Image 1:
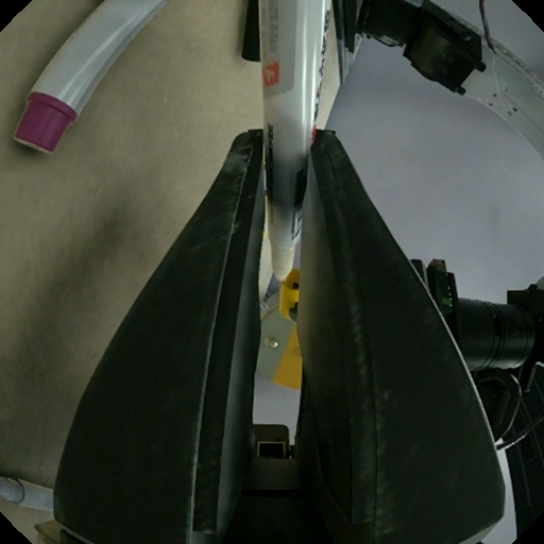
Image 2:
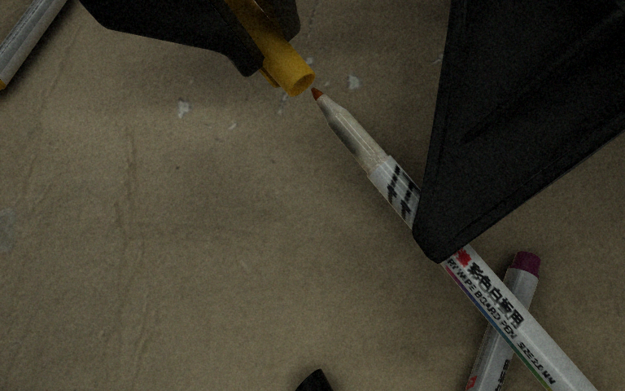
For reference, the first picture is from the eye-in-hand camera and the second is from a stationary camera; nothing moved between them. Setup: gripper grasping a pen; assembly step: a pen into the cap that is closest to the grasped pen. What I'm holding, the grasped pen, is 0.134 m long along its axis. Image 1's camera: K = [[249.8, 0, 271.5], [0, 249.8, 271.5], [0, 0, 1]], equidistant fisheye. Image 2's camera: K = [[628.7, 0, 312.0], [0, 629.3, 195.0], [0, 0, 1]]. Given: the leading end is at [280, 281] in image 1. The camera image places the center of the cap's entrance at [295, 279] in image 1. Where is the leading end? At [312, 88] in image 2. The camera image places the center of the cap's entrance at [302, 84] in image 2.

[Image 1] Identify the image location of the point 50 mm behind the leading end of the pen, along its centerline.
[285, 199]
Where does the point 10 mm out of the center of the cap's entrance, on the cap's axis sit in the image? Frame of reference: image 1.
[296, 268]
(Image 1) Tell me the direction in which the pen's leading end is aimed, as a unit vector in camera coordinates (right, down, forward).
[0.00, 0.46, 0.89]
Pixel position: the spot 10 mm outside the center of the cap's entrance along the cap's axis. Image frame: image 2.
[322, 107]
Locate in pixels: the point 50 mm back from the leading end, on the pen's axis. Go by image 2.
[412, 205]
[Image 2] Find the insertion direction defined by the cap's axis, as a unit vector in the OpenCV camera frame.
[-0.62, -0.75, 0.21]
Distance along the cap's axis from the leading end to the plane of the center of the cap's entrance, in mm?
0.8 mm
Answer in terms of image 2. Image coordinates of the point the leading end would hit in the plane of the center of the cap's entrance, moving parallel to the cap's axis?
[310, 86]
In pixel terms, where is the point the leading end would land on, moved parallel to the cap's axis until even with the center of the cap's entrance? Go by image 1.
[280, 282]
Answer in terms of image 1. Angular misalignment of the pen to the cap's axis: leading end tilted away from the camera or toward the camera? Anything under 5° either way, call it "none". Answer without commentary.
none
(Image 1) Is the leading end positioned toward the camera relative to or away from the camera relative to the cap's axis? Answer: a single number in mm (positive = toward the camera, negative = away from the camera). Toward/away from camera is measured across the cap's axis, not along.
2.0
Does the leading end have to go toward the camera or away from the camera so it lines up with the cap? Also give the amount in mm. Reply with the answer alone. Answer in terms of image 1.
Away, 2.0 mm
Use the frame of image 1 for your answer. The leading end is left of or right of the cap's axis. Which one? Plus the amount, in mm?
Left, 6.1 mm
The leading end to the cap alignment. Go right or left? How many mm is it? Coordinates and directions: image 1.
Right, 6.1 mm
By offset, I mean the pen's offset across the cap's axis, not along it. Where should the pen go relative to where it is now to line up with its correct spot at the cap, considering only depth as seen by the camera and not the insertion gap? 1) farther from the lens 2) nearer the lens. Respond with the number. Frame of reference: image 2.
2
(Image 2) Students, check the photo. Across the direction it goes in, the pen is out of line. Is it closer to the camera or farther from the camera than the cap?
Farther
